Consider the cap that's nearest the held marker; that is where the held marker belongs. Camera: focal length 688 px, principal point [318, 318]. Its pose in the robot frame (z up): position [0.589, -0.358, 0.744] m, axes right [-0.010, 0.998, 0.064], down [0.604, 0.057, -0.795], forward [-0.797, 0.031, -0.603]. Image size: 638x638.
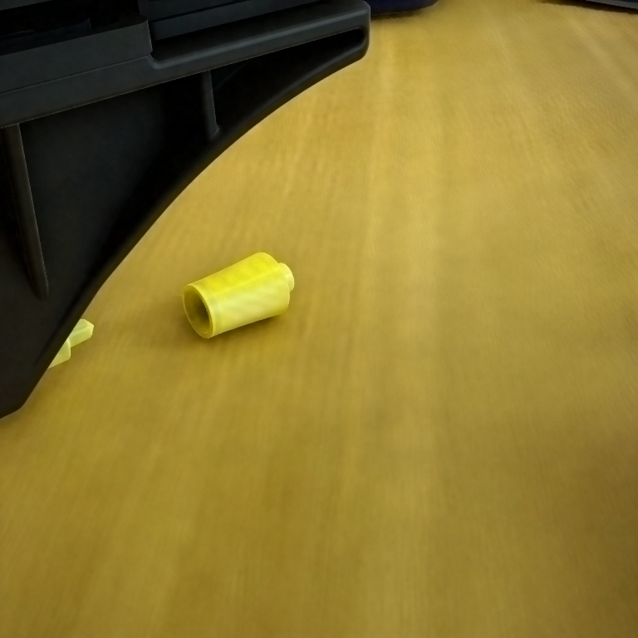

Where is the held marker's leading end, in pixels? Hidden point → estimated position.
[93, 325]

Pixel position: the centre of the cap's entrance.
[196, 312]

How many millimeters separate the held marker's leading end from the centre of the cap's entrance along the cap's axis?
25.7 mm

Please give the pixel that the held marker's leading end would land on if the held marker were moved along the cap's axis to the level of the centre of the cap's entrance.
[181, 292]

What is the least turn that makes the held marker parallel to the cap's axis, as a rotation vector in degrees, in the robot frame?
[1, 1, -1]

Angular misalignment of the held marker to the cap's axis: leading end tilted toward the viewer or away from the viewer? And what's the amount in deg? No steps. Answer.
1 degree away

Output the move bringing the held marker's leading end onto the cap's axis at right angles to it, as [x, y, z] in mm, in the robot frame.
[5.9, 5.1, -2.0]

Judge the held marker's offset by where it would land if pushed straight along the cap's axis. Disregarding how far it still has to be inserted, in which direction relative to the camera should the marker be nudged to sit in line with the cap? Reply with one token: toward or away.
toward

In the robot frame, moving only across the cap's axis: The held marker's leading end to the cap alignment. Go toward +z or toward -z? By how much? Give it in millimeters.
2.0 mm -z

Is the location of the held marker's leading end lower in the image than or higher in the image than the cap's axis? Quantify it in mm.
6.6 mm higher

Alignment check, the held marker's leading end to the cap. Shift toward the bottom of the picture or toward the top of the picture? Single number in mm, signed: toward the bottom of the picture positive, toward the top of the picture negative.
6.6
